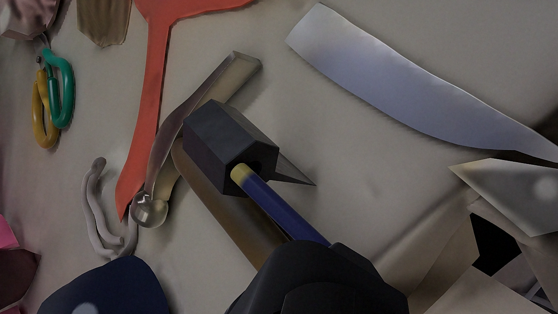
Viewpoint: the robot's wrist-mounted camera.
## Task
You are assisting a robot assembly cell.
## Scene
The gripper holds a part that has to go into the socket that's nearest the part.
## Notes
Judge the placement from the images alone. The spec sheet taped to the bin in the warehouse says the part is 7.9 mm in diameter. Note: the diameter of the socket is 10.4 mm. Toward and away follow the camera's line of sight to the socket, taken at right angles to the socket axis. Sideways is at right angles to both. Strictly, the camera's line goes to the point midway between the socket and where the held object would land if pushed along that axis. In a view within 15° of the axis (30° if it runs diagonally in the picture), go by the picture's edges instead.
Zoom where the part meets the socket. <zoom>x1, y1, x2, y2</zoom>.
<zoom>160, 130, 300, 270</zoom>
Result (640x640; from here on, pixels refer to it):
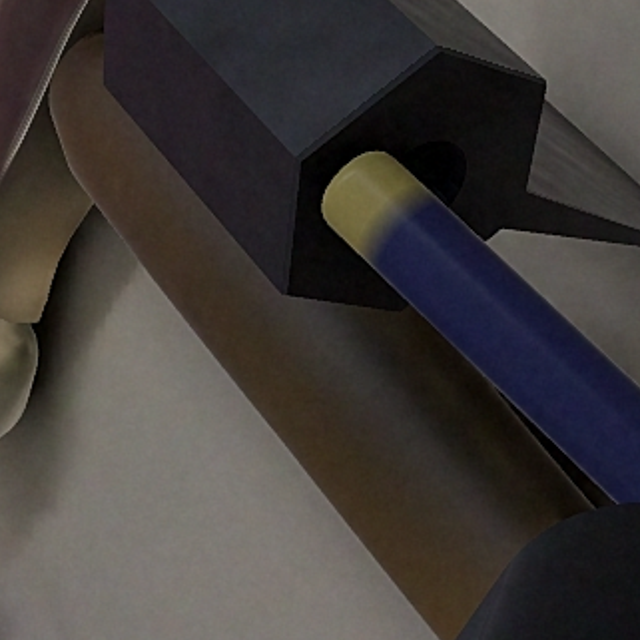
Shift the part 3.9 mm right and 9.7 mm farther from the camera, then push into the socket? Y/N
No. Tilt the part's back end 3 deg left and 14 deg closer to the camera, pivoting on its leading end. Then make that move, and slide it straight in.
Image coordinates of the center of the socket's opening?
(419, 188)
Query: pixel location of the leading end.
(350, 180)
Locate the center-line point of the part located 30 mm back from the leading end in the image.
(599, 416)
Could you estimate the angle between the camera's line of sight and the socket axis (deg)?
53 deg
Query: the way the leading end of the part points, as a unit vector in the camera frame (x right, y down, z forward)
[-0.70, -0.62, 0.37]
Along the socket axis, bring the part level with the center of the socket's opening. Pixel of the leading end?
(340, 169)
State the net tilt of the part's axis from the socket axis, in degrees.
14 deg
